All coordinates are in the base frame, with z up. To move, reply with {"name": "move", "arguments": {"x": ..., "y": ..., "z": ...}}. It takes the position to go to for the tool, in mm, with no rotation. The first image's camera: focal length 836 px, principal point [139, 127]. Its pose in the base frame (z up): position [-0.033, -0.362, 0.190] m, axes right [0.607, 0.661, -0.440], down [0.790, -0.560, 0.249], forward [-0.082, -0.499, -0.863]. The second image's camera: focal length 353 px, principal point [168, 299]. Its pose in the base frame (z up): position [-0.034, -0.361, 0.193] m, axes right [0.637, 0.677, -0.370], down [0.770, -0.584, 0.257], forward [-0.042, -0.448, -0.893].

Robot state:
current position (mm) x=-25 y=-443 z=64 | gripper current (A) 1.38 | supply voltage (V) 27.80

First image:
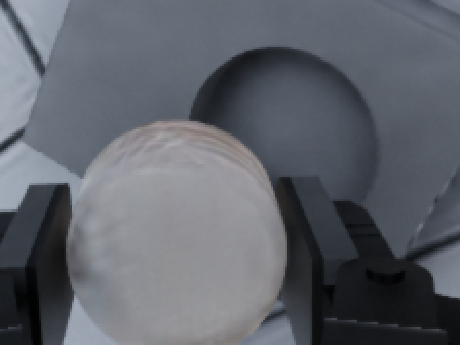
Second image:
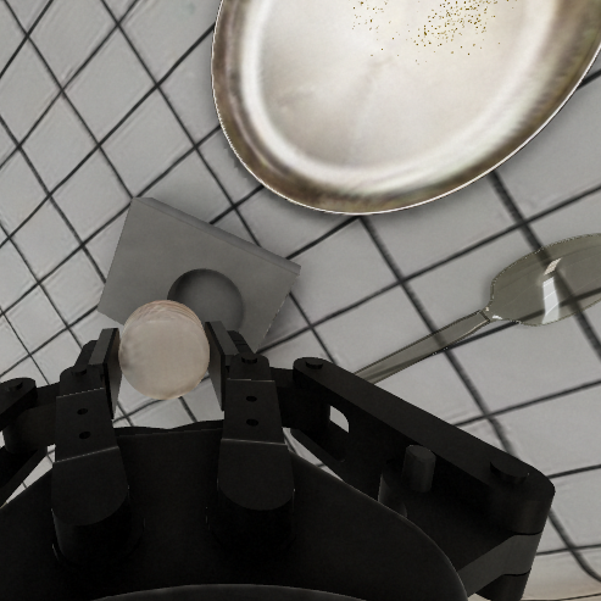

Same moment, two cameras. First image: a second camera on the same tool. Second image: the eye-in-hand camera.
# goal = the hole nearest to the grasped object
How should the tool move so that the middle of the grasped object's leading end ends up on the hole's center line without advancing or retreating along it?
{"name": "move", "arguments": {"x": -23, "y": -431, "z": 64}}

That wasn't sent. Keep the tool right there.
{"name": "move", "arguments": {"x": -25, "y": -443, "z": 64}}
